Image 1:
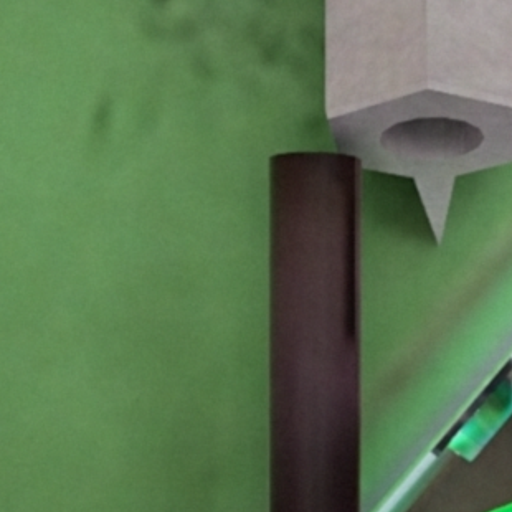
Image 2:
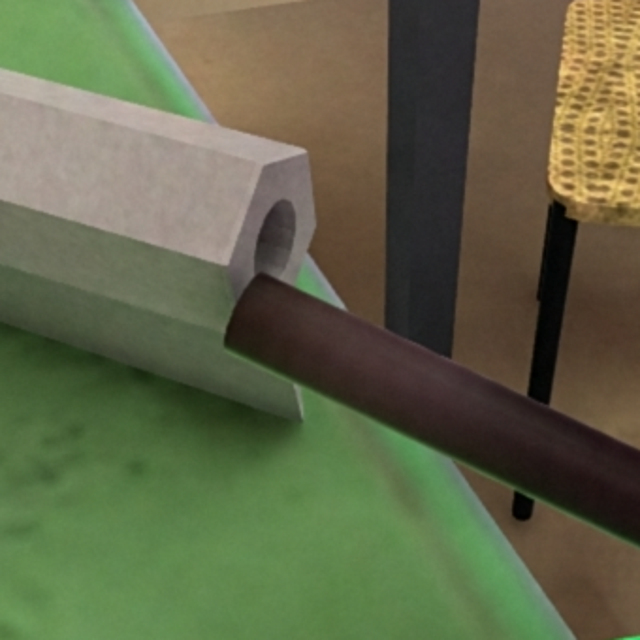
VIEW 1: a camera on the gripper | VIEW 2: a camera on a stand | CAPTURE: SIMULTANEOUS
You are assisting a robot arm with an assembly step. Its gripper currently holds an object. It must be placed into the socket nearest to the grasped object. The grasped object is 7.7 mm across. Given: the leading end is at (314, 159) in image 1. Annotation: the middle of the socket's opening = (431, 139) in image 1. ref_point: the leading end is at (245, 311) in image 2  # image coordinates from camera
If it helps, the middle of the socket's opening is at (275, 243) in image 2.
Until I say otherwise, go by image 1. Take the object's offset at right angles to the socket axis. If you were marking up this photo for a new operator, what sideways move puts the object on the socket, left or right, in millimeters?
Right, 9.5 mm
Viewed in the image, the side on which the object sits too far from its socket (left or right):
Left
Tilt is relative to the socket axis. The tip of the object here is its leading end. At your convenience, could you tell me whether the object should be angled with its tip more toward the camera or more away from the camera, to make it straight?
Away
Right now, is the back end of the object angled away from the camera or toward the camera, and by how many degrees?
Away from the camera, 12 degrees
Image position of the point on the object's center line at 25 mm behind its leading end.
(314, 466)
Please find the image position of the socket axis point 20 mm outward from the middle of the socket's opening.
(435, 379)
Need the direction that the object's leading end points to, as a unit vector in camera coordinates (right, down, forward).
[0.01, -1.00, -0.06]
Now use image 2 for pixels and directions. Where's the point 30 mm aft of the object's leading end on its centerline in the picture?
(560, 461)
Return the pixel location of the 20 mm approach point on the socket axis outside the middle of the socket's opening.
(478, 302)
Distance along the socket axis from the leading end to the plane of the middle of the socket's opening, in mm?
1.9 mm
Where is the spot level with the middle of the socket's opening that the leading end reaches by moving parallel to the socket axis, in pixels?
(225, 305)
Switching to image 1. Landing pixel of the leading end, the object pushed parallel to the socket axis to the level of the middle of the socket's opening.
(314, 137)
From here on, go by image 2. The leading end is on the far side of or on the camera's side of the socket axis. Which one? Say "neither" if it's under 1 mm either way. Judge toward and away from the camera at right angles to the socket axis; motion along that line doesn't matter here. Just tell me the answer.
camera's side
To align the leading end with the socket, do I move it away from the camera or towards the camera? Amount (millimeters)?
away, 6.9 mm
